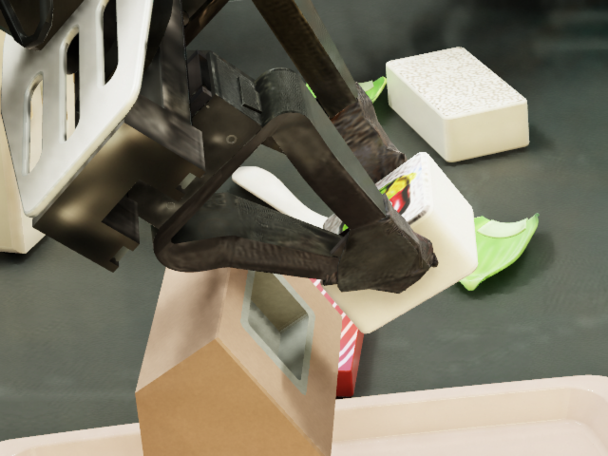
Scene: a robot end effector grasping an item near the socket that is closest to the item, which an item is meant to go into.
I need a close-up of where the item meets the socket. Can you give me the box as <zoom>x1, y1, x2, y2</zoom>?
<zoom>150, 96, 510, 456</zoom>
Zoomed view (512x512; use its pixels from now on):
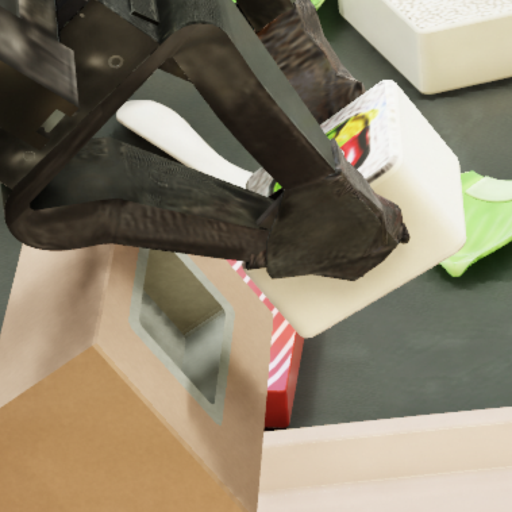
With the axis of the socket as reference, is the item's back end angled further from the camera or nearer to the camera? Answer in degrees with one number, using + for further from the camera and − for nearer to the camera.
0.1
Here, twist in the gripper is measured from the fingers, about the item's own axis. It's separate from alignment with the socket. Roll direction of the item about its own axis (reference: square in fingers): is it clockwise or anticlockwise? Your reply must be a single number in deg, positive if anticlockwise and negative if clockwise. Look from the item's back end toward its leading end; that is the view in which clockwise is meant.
-10.6
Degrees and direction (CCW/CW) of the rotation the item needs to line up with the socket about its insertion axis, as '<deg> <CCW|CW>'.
2.4 CW
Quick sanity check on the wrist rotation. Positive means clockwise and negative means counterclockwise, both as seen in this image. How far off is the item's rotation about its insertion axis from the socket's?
-2.4°
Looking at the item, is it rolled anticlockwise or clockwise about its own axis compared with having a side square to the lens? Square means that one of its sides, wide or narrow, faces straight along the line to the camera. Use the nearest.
anticlockwise
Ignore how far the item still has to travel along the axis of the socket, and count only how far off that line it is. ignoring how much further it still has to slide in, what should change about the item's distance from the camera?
make it farther
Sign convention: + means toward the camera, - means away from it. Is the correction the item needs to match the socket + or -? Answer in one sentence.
The correction is -.
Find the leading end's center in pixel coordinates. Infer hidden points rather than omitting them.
(272, 261)
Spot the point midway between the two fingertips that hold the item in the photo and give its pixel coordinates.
(376, 183)
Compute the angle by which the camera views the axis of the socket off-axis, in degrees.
69.7°
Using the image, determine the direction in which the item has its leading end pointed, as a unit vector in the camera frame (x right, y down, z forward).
[-0.79, 0.52, 0.31]
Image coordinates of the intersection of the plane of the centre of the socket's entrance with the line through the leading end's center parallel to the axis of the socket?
(180, 323)
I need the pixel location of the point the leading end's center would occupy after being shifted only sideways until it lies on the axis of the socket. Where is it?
(275, 254)
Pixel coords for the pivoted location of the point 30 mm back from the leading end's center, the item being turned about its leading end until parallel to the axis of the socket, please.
(395, 178)
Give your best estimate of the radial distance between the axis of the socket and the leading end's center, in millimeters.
3.8 mm
